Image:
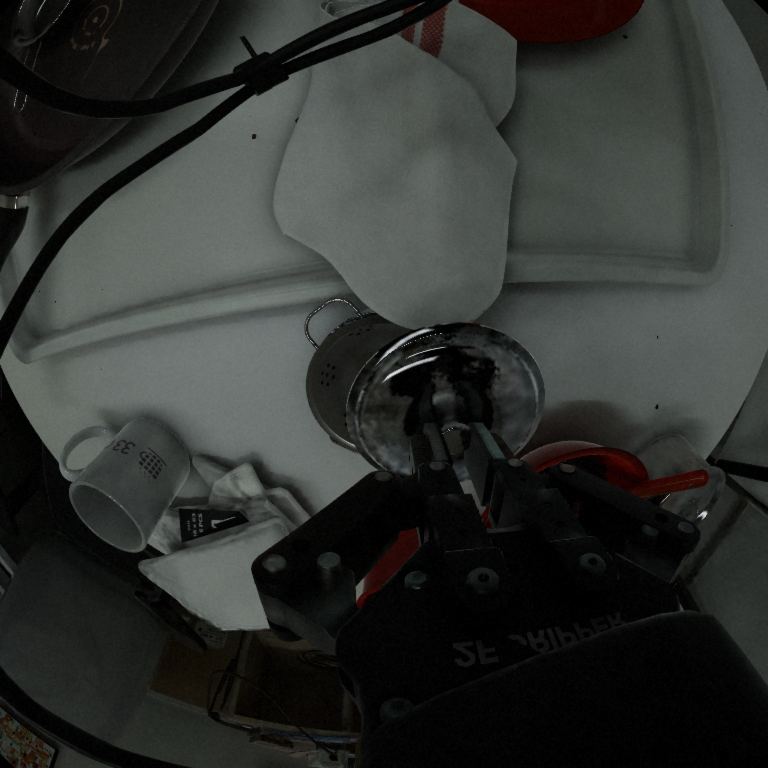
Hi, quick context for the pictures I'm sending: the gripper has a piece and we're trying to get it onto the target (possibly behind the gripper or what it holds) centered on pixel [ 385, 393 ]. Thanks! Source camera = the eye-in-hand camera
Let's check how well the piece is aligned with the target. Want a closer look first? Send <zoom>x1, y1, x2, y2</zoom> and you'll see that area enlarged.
<zoom>200, 190, 640, 630</zoom>
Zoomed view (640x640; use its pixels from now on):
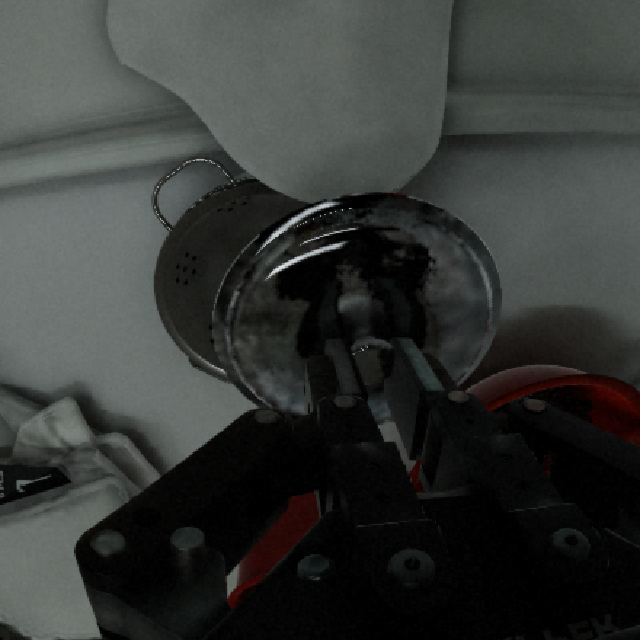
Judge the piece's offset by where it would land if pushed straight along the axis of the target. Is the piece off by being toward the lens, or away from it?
Toward the lens, 13.0 mm.
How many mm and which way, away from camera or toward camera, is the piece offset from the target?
13.0 mm toward the camera.
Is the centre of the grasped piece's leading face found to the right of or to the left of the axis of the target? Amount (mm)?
Right, 33.1 mm
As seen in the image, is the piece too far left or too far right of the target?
Too far right
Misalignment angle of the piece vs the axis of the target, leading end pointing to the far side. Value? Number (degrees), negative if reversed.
-6
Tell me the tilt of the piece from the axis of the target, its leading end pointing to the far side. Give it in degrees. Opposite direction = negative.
-6
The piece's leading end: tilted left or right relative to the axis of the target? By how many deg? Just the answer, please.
Left, 2°
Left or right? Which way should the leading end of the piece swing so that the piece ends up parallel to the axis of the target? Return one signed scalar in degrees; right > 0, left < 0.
2
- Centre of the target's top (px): [269, 295]
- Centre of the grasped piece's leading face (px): [361, 329]
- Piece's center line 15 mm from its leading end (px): [369, 359]
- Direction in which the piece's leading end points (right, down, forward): [-0.02, -0.54, 0.84]
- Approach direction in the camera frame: [0.03, -0.45, 0.89]
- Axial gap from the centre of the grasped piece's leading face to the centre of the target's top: 53.1 mm
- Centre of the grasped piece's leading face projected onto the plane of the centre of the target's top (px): [345, 261]
